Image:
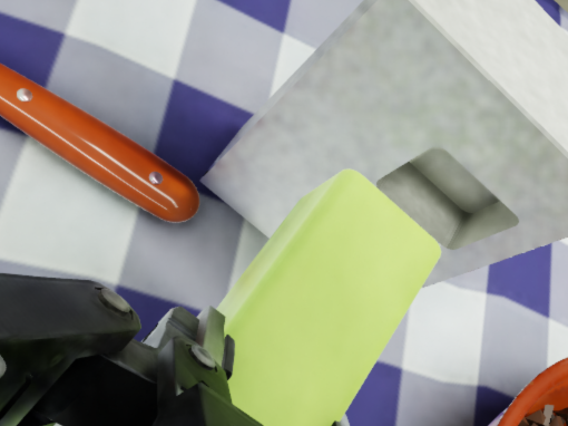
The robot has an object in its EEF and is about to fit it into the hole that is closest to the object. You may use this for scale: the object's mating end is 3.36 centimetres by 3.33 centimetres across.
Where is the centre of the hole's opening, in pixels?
(444, 202)
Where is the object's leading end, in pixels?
(371, 219)
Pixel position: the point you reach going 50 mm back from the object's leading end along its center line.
(265, 373)
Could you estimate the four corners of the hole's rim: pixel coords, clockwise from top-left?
(372, 183), (438, 142), (523, 222), (449, 252)
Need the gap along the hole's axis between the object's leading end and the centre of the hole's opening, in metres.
0.0259 m
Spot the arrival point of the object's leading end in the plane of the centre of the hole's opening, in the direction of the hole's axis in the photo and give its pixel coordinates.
(411, 153)
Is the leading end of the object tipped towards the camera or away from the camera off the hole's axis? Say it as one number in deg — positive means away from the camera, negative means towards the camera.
-5.0
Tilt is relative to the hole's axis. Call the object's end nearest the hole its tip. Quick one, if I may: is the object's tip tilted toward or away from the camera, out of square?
Toward
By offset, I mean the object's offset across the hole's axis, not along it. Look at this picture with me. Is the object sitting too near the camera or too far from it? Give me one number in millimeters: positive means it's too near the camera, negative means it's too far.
+12.1 mm
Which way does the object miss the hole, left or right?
left
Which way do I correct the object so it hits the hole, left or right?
right
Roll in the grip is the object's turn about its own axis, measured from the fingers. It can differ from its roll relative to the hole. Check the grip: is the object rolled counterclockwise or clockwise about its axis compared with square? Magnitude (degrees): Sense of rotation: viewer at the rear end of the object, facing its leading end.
counterclockwise, 1.0 degrees
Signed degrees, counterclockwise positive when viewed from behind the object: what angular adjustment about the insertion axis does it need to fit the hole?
-1.5
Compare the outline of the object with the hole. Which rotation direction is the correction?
Clockwise
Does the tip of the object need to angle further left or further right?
Further left
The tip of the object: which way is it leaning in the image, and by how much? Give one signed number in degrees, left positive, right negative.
-3.2°
